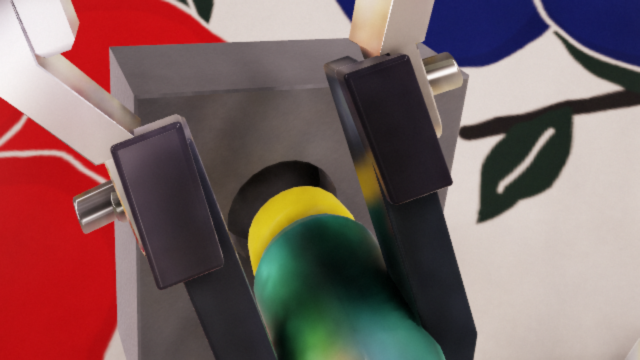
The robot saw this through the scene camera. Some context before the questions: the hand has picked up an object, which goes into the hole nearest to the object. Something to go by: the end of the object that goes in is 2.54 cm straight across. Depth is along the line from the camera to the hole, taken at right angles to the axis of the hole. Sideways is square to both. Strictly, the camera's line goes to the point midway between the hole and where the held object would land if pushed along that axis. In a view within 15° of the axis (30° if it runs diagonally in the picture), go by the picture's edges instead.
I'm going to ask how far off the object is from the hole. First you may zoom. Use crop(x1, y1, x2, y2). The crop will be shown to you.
crop(130, 0, 490, 360)
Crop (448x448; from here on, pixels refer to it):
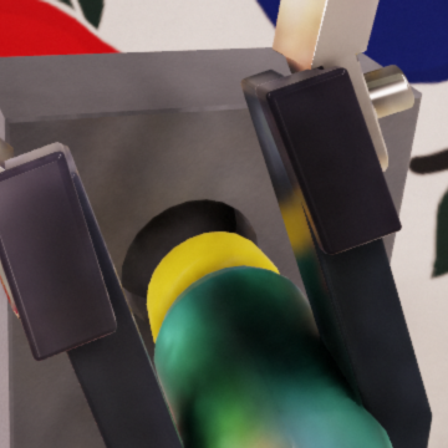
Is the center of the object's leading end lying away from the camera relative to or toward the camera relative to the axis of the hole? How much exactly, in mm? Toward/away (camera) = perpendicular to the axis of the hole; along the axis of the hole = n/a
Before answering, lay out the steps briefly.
Leading end at (203, 280), hole at (191, 266)
Gap along the axis ≈ 8.3 mm
Pushed straight in, it lands at (188, 258)
Its miss has a component of 8.6 px toward the camera
Scale that way ≈ 4.26 px/mm
Offset = 8.6 / 4.26 = 2.0 mm
Answer: Toward, 2.0 mm
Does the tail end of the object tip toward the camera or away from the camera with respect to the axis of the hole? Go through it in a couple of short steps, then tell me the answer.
Leading end at (203, 280)
30 mm back along its center line: (267, 389)
If it were straight, that would be at (270, 376)
The difference has a component of 8.7 px away from the camera
At about 4.55 px/mm, that's 8.7 / 4.55 = 1.9 mm
Its tail end leans asin(1.9 / 30) = 4° that way, so its leading end points toward the camera
Answer: Away
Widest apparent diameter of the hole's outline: 147 px
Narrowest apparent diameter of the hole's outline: 119 px
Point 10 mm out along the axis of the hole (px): (210, 294)
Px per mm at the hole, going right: 5.3
